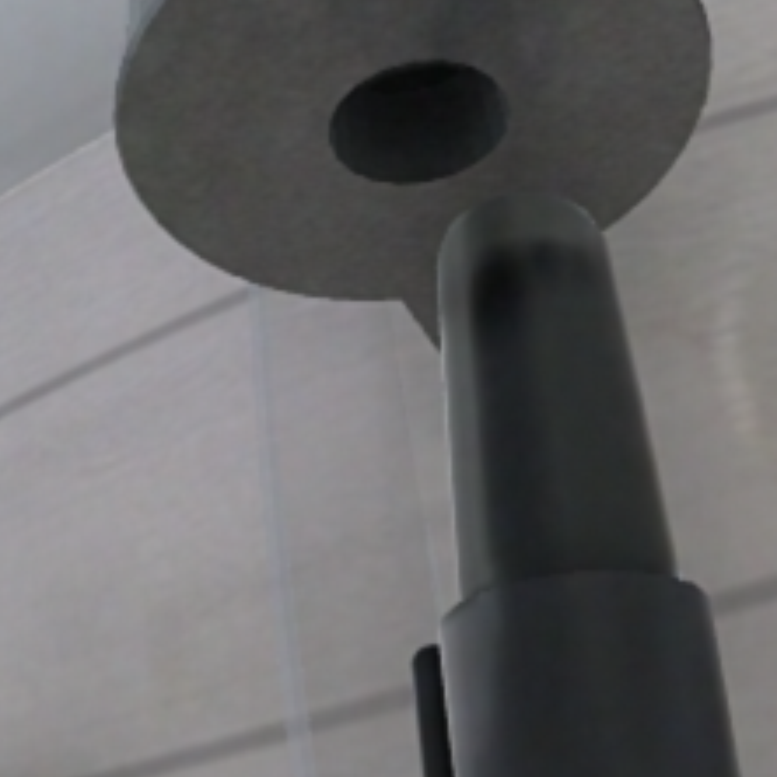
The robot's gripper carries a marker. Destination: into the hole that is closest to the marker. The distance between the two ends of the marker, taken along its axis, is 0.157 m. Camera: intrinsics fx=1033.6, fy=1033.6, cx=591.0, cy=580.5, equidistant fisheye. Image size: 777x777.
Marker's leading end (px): (518, 231)
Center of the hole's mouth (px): (419, 125)
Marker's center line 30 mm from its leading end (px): (568, 591)
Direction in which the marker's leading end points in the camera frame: [-0.14, -0.92, 0.36]
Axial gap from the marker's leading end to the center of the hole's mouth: 9.6 mm
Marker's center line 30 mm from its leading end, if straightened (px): (602, 591)
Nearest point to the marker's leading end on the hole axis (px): (434, 213)
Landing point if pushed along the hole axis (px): (498, 145)
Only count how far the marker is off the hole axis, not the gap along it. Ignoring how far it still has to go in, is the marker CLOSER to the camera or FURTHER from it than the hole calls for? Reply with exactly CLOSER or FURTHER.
FURTHER
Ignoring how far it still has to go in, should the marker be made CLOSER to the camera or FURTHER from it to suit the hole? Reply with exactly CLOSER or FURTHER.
CLOSER
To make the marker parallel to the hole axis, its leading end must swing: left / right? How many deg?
Left, 4°
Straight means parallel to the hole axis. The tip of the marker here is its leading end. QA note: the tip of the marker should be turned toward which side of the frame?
Left
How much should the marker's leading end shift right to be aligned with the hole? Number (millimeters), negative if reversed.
-5.9
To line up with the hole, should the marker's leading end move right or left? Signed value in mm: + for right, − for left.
-5.9
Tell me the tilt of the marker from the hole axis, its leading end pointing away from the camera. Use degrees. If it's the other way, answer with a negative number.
2
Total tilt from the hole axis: 5°
